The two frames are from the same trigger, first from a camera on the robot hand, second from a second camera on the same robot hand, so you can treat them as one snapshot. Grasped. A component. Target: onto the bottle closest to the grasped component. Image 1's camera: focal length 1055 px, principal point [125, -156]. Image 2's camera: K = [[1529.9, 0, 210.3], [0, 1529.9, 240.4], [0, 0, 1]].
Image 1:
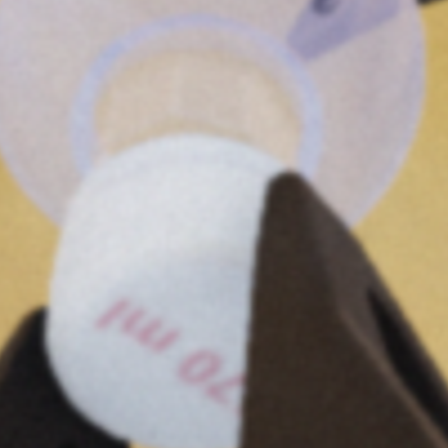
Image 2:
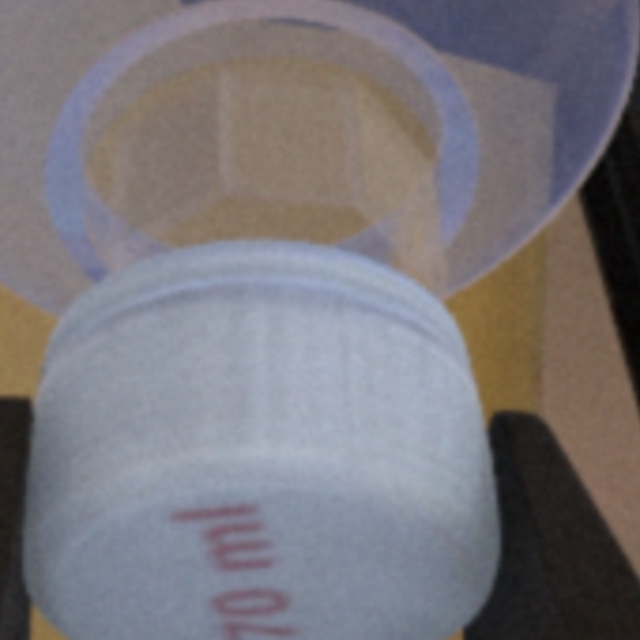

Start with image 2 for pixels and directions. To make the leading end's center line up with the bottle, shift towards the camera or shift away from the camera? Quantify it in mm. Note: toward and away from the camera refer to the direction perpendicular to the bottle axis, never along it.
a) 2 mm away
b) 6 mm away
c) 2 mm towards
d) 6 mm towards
c

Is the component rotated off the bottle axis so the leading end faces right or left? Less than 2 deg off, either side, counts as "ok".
ok

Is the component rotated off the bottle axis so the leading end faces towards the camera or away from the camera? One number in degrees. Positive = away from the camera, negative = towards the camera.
-8.3

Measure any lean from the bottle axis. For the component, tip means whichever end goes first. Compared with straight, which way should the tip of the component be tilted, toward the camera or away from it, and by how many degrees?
Away from the camera, 8.3°
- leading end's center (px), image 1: [191, 235]
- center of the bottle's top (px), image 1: [189, 202]
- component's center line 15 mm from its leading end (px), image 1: [195, 332]
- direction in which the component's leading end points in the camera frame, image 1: [0.03, -0.38, 0.92]
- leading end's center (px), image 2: [255, 372]
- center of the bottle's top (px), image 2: [269, 318]
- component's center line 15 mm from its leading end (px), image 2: [258, 548]
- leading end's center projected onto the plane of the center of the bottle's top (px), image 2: [254, 338]
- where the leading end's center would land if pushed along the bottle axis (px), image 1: [193, 218]

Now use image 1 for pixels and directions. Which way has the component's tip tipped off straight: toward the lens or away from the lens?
Toward the lens, by 6.0°.

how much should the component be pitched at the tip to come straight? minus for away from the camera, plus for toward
-6.0°
